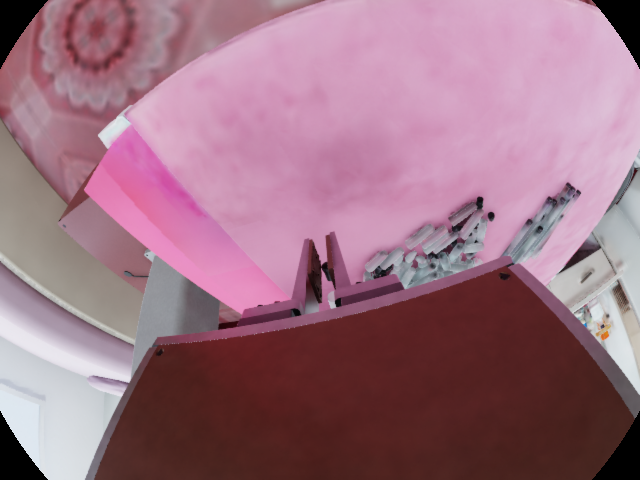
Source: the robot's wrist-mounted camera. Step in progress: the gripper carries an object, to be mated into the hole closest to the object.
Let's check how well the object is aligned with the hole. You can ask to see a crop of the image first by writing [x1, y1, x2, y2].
[280, 230, 380, 330]
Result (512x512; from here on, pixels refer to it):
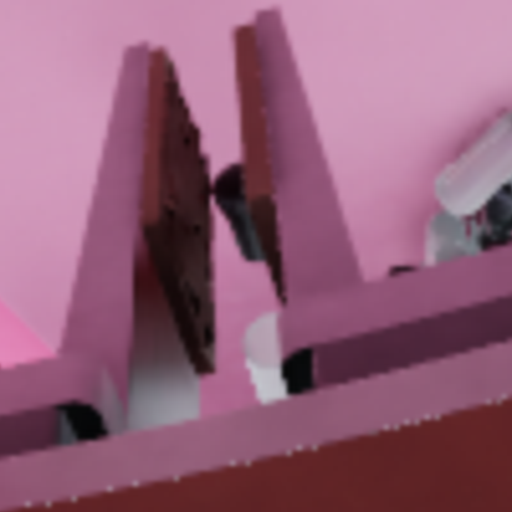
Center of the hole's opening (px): [274, 341]
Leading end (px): [264, 245]
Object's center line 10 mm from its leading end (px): [244, 187]
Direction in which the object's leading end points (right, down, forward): [0.30, 0.84, 0.46]
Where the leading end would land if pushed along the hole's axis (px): [284, 322]
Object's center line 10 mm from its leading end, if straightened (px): [254, 206]

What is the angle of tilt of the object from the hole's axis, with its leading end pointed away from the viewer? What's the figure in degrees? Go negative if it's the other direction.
-22

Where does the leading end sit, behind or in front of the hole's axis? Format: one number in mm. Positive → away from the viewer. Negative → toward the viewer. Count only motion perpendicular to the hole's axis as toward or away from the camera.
2.7

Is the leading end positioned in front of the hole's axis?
No

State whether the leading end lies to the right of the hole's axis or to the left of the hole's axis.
Right

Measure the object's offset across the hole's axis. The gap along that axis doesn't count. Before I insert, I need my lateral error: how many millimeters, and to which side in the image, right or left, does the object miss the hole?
2.2 mm, right
